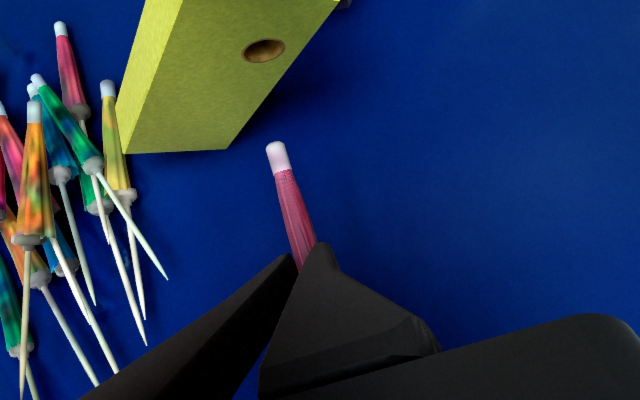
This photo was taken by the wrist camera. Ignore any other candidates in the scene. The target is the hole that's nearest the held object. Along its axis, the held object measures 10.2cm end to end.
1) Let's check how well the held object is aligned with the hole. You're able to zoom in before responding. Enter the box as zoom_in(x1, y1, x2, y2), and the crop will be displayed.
zoom_in(160, 0, 450, 290)
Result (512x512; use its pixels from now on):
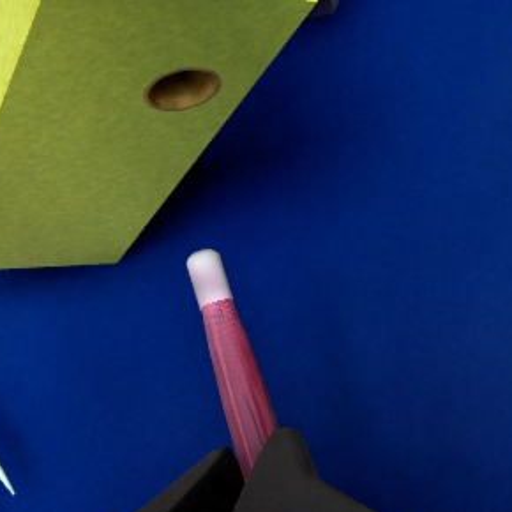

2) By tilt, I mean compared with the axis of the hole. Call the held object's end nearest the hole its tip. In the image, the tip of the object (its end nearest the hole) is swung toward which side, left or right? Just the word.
left
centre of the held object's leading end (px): [200, 252]
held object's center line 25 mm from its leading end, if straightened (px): [239, 413]

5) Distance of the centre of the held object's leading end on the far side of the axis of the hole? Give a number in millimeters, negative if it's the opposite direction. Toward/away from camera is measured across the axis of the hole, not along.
4.4

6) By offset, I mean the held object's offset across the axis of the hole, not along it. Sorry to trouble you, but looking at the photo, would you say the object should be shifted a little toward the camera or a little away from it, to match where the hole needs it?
toward
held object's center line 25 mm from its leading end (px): [249, 412]
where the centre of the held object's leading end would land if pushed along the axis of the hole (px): [166, 108]
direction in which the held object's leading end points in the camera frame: [-0.29, -0.95, 0.14]
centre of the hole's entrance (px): [182, 90]
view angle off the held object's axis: 75 degrees
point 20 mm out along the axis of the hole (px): [212, 210]
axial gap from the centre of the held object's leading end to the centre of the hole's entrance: 24.2 mm

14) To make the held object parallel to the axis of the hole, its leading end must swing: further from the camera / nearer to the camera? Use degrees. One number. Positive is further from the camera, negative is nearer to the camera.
5
